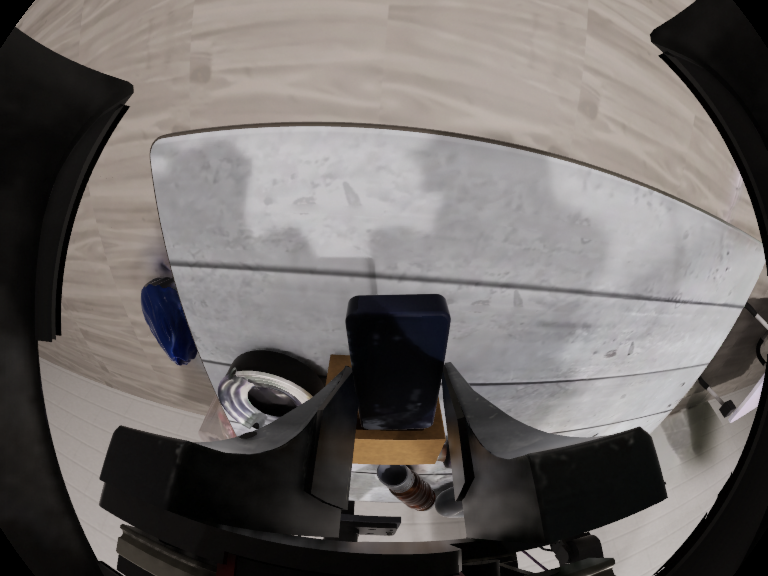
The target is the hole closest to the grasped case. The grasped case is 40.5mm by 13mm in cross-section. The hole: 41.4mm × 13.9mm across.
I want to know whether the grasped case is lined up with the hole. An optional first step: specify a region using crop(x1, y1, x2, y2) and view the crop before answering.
crop(330, 310, 530, 510)
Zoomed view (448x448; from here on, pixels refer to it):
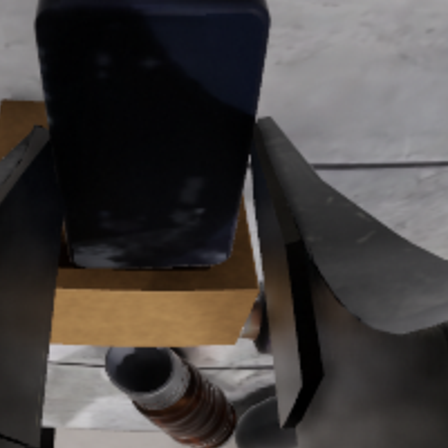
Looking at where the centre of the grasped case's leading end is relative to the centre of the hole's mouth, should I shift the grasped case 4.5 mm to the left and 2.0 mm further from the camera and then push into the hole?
Not yet. Swing the grasped case's rear end 5 deg to the right and 4 deg further from the camera, pivoting on its leading end. Then make that move, and slide it straight in.
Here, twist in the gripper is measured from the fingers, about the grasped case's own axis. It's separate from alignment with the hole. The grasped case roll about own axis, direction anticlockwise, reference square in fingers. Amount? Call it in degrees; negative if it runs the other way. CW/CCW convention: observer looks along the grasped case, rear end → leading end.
2
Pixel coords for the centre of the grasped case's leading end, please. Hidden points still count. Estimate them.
(149, 248)
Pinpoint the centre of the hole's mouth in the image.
(132, 248)
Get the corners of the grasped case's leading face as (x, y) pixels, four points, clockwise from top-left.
(77, 227), (220, 224), (224, 266), (75, 270)
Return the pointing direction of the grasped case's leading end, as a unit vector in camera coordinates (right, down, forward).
[0.02, 0.82, 0.58]
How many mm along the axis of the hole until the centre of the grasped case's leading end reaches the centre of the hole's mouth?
4.6 mm
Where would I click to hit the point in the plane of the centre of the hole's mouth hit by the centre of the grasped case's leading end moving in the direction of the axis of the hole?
(148, 257)
